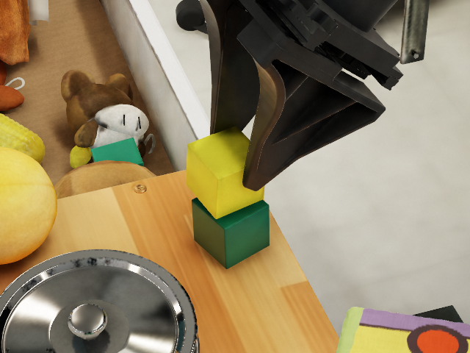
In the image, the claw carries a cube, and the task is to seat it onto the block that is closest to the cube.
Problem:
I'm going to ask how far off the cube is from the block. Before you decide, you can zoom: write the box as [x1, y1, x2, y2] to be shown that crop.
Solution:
[140, 120, 310, 290]
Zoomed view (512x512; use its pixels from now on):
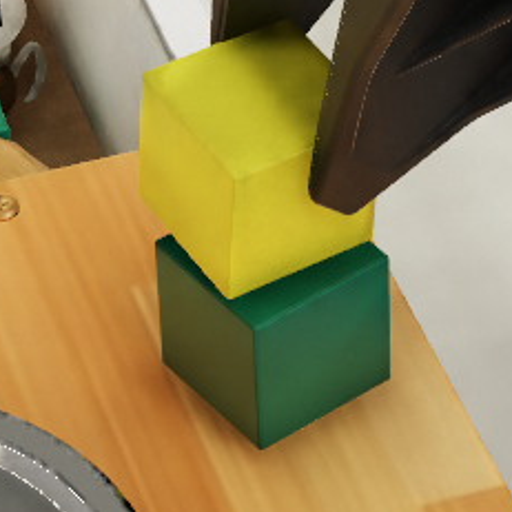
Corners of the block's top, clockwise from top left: (151, 238), (288, 168), (391, 257), (253, 330)
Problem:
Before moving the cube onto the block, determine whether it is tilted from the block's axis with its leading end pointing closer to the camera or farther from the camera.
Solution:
Farther
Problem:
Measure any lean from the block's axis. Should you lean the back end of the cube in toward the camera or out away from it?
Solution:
away
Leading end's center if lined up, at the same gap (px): (270, 238)
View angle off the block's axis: 48°
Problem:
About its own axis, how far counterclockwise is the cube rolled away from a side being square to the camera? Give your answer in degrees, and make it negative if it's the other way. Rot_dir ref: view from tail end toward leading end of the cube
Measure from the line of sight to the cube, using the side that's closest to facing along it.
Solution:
+35
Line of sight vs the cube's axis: 45°
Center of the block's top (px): (271, 247)
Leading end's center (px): (254, 217)
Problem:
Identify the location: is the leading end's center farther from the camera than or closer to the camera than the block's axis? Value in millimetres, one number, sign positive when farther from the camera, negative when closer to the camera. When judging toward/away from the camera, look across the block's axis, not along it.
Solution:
+5.6
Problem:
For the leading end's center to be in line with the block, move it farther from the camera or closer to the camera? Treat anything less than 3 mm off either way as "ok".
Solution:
Closer
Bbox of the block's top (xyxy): [151, 168, 391, 330]
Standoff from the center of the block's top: 2.0 mm
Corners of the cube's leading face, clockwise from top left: (136, 195), (280, 136), (374, 240), (228, 302)
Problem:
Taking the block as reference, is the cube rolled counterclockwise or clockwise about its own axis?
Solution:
Clockwise
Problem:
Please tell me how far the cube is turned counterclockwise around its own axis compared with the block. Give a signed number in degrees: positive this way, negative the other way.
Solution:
-4
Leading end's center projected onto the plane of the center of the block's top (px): (255, 226)
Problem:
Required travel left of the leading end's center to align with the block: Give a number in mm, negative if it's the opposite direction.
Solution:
-2.6
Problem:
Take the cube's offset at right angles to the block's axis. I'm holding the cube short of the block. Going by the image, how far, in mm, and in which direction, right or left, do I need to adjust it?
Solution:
2.6 mm, right
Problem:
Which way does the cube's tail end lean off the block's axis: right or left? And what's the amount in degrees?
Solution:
Right, 4°
